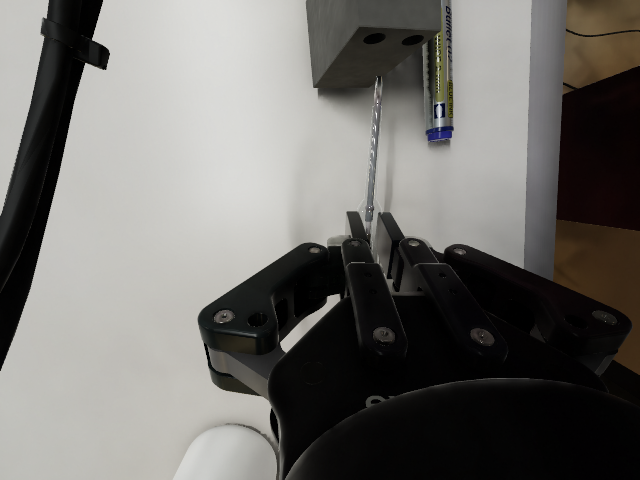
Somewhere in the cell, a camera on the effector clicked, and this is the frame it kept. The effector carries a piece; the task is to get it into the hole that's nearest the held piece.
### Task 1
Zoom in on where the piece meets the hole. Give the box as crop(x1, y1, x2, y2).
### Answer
crop(260, 20, 410, 170)
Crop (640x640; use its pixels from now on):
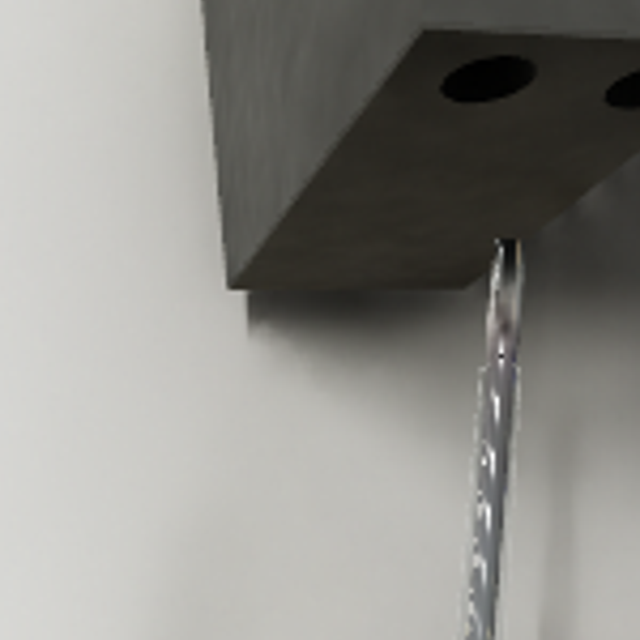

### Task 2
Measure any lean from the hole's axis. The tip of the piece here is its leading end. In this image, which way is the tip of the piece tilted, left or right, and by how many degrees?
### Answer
Right, 8 degrees

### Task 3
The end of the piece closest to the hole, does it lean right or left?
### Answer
It leans right.

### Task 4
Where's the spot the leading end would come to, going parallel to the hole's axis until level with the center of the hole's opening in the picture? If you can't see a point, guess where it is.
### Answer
(502, 86)

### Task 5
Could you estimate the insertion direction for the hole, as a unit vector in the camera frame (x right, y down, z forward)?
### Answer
[-0.09, -0.98, -0.18]

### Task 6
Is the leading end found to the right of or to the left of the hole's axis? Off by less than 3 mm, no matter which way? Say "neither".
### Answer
neither

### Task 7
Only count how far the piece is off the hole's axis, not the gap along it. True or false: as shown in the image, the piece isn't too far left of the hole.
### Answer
True

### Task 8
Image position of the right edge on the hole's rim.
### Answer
(537, 70)

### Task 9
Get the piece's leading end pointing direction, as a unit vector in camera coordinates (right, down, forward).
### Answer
[0.03, -0.96, -0.27]

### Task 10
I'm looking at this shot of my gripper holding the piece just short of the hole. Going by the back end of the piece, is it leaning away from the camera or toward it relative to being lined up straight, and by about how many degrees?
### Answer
Away from the camera, 4°

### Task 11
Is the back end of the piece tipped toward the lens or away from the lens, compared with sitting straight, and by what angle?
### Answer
Away from the lens, 4°

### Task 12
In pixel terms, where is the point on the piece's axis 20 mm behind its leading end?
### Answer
(496, 423)

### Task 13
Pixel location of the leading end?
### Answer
(510, 239)

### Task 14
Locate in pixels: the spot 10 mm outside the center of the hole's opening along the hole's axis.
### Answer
(493, 176)

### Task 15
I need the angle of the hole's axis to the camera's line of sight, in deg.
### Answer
67

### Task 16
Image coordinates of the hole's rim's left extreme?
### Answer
(440, 89)

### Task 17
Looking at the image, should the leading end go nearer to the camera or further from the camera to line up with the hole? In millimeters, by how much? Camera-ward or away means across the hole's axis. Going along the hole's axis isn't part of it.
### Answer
2 mm nearer
